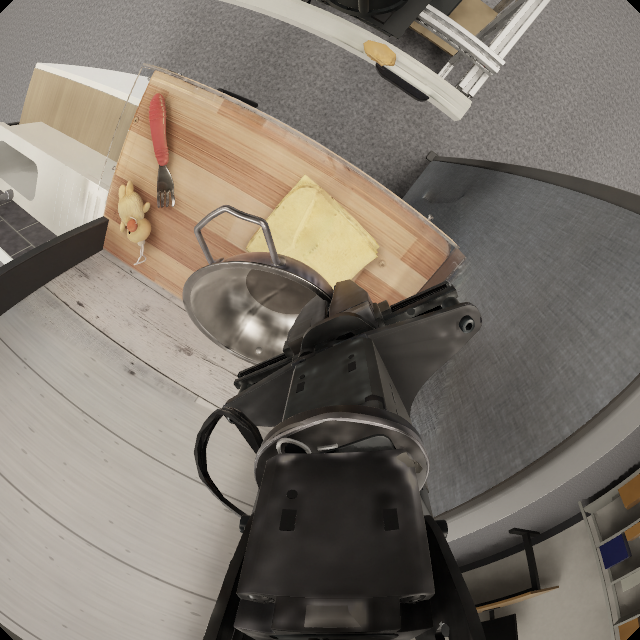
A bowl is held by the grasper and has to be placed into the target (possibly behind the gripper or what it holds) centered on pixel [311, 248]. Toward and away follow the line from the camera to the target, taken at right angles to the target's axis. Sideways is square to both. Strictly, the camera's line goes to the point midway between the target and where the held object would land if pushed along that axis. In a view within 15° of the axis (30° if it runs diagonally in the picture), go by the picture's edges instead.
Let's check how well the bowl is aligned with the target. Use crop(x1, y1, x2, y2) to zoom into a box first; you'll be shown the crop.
crop(160, 140, 410, 390)
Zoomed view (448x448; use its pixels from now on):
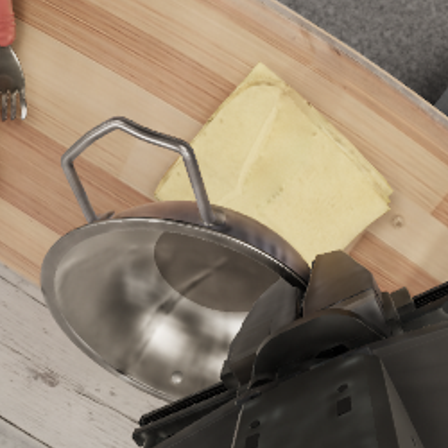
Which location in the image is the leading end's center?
x=215, y=267
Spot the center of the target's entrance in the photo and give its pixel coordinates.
x=271, y=193
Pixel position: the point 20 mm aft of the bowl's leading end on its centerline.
x=198, y=312
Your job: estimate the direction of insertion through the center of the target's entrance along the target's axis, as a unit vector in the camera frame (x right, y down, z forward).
[0.12, -0.51, 0.85]
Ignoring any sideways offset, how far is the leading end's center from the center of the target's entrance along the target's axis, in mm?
Unclear at this size: roughly 122 to 156 mm. A closer look would help.
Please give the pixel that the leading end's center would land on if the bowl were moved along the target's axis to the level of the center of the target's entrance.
x=274, y=162
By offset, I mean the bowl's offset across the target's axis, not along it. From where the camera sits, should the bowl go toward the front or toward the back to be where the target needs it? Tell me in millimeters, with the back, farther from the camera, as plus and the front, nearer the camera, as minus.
+18 mm
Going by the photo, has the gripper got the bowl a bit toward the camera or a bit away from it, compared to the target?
A bit toward the camera, 18 mm.
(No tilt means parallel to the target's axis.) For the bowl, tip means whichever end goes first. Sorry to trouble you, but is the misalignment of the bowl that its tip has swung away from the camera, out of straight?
No
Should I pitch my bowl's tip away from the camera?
Yes.
